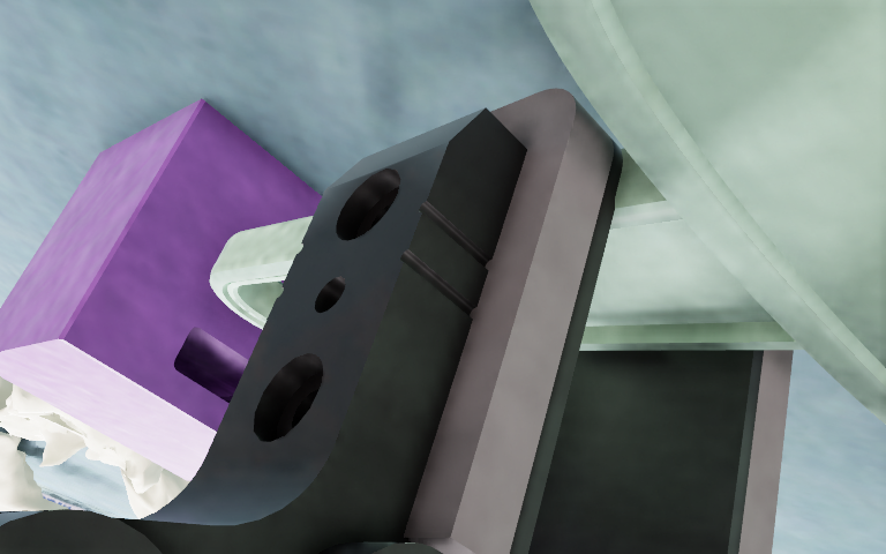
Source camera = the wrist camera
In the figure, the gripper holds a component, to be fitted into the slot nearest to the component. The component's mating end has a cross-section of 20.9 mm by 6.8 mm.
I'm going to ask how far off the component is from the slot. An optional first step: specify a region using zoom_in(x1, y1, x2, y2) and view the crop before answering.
zoom_in(30, 80, 450, 500)
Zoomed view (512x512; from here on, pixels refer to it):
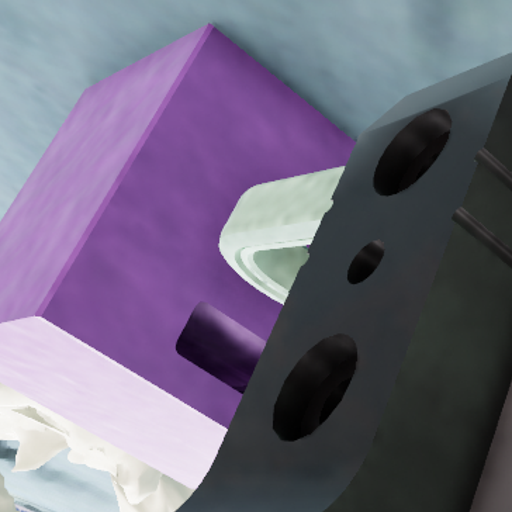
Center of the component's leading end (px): (268, 264)
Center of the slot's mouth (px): (254, 367)
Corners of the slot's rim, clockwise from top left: (199, 297), (328, 382), (305, 433), (172, 350)
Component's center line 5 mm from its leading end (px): (291, 262)
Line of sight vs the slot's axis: 31°
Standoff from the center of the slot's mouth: 16.3 mm
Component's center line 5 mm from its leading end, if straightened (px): (292, 259)
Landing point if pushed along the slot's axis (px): (198, 279)
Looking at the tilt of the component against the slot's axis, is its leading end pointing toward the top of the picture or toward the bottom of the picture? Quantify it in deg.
4° up
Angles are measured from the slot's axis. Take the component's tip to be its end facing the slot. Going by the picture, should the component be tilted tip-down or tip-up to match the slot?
tip-down
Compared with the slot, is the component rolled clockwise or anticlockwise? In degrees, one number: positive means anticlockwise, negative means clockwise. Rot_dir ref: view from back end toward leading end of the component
+1
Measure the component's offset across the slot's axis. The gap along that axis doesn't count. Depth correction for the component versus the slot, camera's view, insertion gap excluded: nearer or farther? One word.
farther
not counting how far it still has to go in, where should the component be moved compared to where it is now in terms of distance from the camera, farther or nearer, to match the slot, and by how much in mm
farther, 5.9 mm
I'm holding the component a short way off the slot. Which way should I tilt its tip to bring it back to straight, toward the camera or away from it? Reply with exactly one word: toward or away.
toward
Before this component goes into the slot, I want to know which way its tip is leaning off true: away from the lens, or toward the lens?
Away from the lens
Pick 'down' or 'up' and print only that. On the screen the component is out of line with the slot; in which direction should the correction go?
down
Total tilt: 4°
